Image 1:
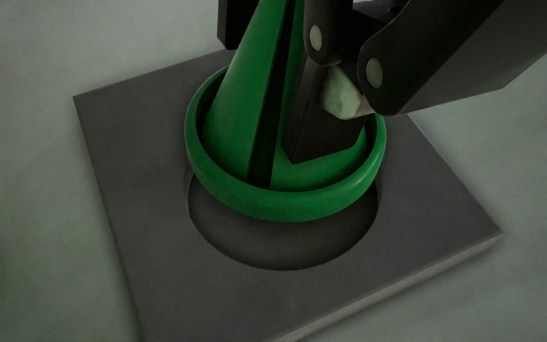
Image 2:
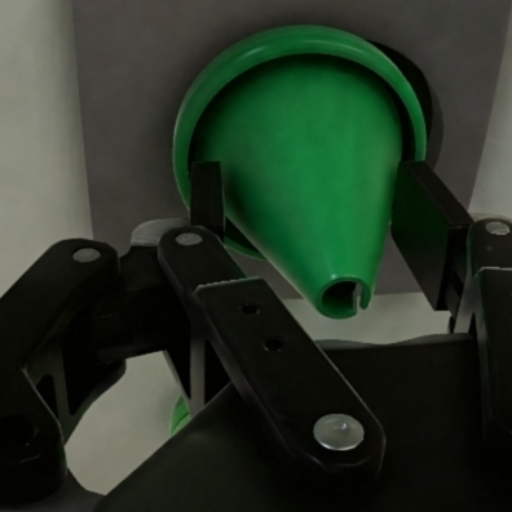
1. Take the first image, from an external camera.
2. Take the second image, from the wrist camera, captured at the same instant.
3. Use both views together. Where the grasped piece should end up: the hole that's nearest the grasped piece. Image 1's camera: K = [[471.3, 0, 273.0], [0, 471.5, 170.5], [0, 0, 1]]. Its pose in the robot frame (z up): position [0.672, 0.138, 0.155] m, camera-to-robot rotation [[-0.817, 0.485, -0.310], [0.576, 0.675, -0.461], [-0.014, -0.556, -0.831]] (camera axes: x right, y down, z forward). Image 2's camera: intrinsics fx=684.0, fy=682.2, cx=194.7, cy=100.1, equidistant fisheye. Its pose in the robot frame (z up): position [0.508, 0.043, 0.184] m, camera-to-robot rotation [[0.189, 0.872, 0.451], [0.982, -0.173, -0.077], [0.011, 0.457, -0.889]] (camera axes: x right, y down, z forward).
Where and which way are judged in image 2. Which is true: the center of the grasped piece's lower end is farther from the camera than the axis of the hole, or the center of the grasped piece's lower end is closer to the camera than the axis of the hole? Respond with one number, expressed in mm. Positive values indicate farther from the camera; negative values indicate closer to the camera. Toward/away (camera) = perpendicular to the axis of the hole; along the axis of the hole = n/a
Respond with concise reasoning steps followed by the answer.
Image 2: leading end at (298, 144), hole at (329, 148)
Image 1: leading end at (284, 138), hole at (282, 176)
Let g be the gap along the axis, d the offset away from image 2's camera, and s the offset to the right in image 2
s ≈ -8.2 mm
In image 2 it looks -4.1 mm out along the axis: 0.55 g + 0.84 d + 0.03 s = -4.1
In image 1 it looks 13.7 mm out along the axis: 0.55 g - 0.59 d - 0.6 s = 13.7
Solving: g = 6.5 mm, d = -8.8 mm
Final answer: -8.8
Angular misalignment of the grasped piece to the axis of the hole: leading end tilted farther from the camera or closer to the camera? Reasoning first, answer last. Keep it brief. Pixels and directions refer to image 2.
Leading end at (298, 144)
50 mm back along its center line: (328, 245)
If it were straight, that would be at (329, 259)
The difference has a component of 13.2 px closer to the camera
At about 3.38 px/mm, that's 13.2 / 3.38 = 3.9 mm
Its rear end leans asin(3.9 / 50) = 4° that way, so its leading end points farther from the camera
Final answer: Farther
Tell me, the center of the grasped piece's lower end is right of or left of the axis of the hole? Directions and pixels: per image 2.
Left
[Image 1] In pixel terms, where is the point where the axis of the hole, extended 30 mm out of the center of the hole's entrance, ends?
(282, 123)
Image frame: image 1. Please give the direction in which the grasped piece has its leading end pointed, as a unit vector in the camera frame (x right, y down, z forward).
[-0.05, 0.59, 0.81]
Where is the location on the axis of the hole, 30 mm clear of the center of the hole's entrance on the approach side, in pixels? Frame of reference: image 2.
(349, 208)
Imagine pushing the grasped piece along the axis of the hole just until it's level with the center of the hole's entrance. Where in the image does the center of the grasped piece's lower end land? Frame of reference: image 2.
(295, 132)
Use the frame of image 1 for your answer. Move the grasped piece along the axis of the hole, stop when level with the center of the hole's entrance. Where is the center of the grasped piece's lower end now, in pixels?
(284, 149)
